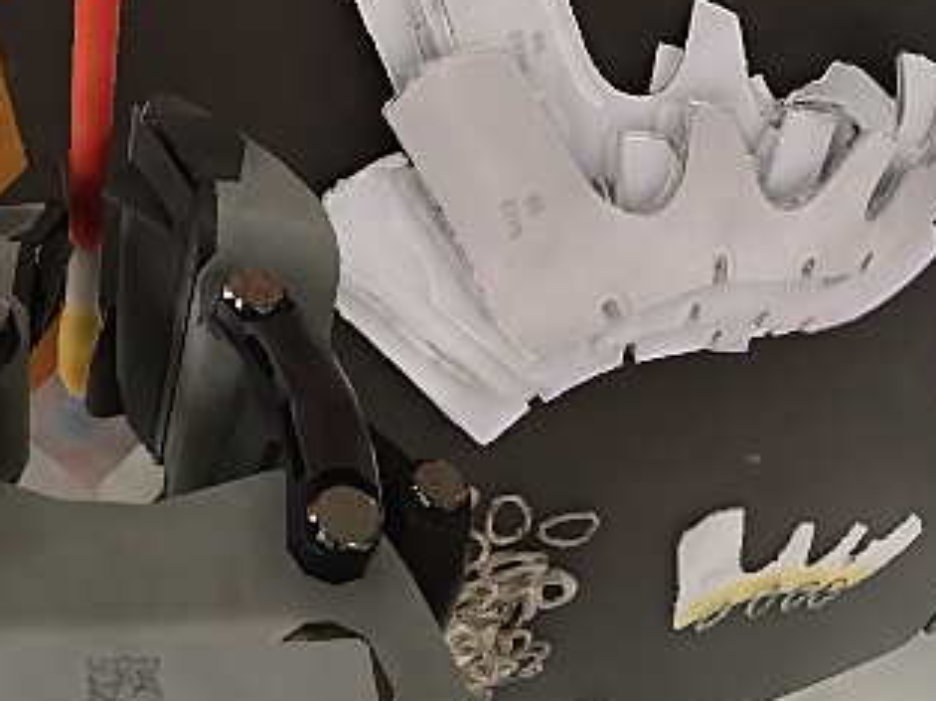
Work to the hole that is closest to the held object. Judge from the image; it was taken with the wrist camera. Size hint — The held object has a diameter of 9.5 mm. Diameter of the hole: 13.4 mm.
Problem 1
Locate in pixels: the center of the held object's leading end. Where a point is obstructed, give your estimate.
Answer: [77, 397]

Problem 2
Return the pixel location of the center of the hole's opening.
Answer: [76, 422]

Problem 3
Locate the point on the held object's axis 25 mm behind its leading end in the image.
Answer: [81, 325]

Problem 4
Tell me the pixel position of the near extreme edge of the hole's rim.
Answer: [75, 448]

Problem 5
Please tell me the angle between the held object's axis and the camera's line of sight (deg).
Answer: 37°

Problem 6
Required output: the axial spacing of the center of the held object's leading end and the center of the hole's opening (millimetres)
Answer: 6 mm

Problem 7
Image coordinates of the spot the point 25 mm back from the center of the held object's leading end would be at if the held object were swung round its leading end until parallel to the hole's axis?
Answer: [79, 338]

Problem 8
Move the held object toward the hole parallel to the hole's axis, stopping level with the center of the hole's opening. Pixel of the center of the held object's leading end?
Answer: [77, 409]

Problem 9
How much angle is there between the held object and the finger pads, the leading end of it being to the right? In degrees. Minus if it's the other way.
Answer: 0

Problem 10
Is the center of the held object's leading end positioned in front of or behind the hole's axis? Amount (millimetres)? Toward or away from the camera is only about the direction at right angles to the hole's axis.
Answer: behind, 3 mm

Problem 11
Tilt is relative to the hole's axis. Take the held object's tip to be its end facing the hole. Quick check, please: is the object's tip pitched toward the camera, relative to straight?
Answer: Yes
